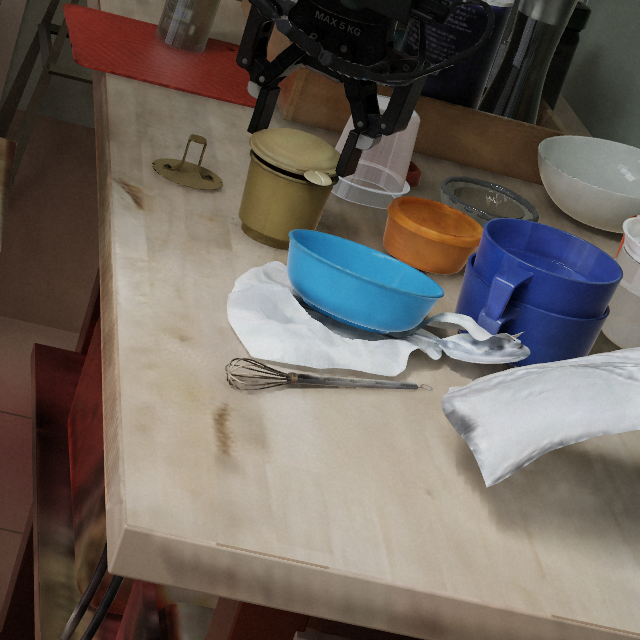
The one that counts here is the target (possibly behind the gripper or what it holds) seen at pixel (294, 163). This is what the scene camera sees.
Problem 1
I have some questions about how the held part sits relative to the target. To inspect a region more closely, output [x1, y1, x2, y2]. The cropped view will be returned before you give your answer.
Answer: [200, 60, 370, 230]
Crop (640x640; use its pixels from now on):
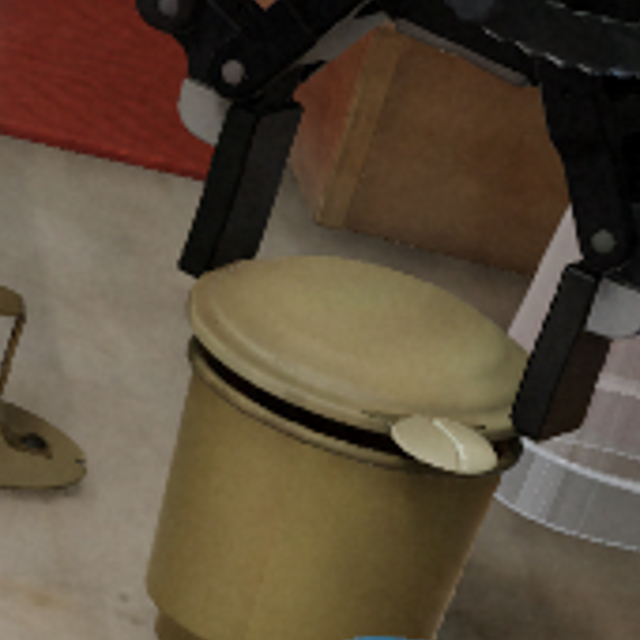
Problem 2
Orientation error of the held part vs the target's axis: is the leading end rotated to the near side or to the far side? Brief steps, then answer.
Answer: If it were straight, the held part would be seen about 73° from end-on
It's seen about 68° from end-on
Its upper end leans 73 - 68 = 5° to the near side, so its leading end points to the far side
Answer: Far side
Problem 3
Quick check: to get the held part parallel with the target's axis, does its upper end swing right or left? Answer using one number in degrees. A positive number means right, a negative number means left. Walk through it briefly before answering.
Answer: Leading end at [366, 355]
10 mm back along its center line: [380, 310]
If it were straight, that would be at [381, 309]
The difference has a component of 0.8 px left
At about 5.02 px/mm, that's 0.8 / 5.02 = 0.2 mm
Its upper end leans asin(0.2 / 10) = 1° that way, so its leading end points right
Answer: 1
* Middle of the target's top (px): [356, 391]
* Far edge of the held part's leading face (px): [387, 289]
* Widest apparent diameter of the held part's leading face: 375 px
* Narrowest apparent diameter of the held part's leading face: 141 px
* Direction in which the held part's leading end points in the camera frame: [-0.28, 0.86, 0.44]
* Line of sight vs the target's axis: 73°
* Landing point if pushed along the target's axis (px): [358, 381]
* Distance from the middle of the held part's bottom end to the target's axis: 6.5 mm
